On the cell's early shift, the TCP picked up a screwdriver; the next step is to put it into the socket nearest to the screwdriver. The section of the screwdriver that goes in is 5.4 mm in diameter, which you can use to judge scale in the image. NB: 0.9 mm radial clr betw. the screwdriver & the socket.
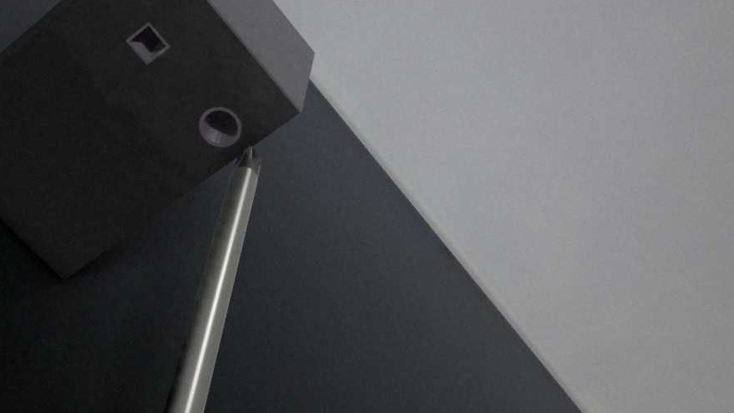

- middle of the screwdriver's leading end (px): (251, 148)
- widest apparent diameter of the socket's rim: 36 px
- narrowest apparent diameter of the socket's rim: 32 px
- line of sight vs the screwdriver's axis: 27°
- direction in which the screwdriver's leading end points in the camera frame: [0.09, -0.54, 0.84]
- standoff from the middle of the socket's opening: 1.5 mm
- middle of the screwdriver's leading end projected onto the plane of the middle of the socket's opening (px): (252, 145)
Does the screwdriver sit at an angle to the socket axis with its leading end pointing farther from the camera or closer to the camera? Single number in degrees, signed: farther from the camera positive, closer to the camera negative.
-1
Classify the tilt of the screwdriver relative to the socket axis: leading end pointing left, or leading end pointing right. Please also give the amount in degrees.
left, 1°
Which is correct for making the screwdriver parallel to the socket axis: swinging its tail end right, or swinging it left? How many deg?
left, 1°
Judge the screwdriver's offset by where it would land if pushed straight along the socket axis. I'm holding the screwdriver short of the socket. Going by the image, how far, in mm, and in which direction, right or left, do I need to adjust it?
7.4 mm, left
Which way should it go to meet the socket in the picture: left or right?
Left
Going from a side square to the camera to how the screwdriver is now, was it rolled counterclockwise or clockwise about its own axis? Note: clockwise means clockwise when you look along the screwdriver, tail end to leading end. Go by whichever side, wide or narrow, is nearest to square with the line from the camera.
clockwise
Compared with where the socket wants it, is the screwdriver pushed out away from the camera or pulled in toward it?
Pushed out
